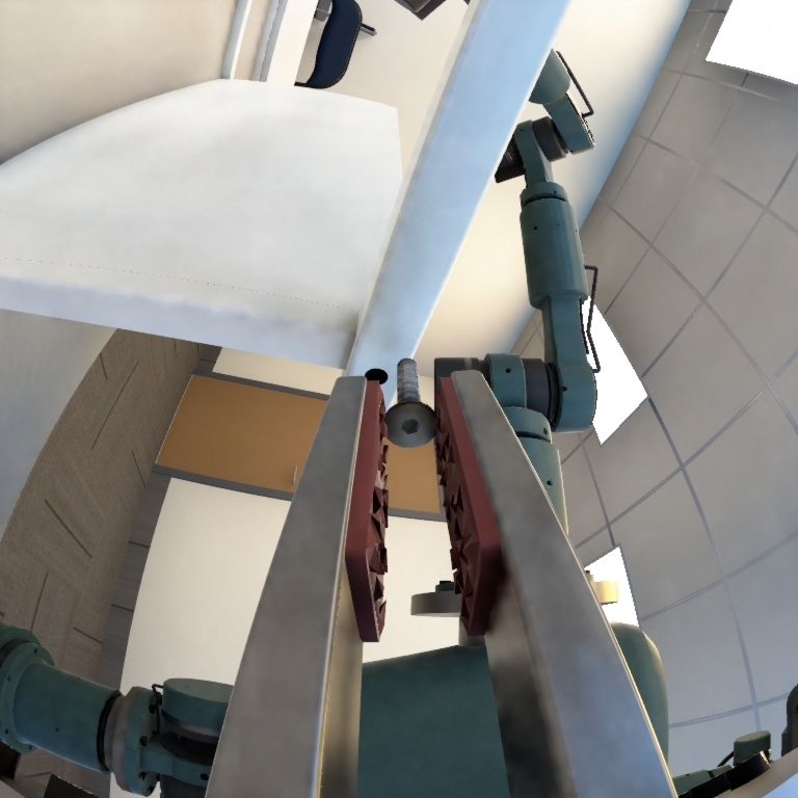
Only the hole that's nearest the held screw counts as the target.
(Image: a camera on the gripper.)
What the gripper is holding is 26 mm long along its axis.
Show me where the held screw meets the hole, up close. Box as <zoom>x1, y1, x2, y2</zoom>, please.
<zoom>310, 280, 550, 520</zoom>
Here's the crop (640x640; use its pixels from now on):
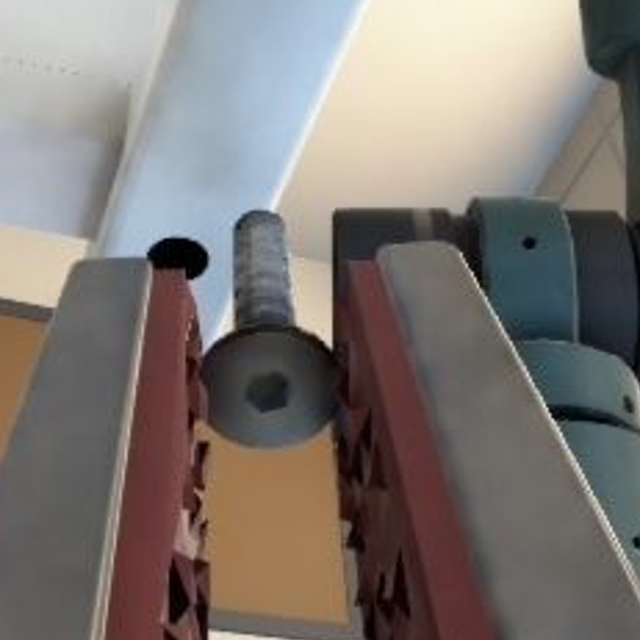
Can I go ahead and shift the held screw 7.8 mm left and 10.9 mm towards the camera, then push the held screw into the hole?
Not yet. That move goes the wrong way. Tilt the held screw's tail end 18 degrees away from the camera, pivoting on its leading end. Shift the held screw 7.8 mm left and 10.9 mm away from the camera. Then push it straight in.
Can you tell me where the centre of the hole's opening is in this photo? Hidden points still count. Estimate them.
[177, 259]
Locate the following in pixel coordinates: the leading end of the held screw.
[259, 230]
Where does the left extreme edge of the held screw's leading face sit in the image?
[232, 230]
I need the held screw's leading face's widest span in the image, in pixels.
54 px
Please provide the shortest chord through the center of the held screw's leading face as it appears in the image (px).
48 px
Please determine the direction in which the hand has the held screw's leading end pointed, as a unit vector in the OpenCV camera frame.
[-0.01, -0.50, 0.87]
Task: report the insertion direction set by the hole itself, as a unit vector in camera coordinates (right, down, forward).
[-0.01, -0.74, 0.67]
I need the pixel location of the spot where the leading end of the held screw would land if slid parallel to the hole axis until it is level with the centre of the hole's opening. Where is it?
[257, 177]
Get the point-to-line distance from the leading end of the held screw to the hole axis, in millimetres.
13.4 mm
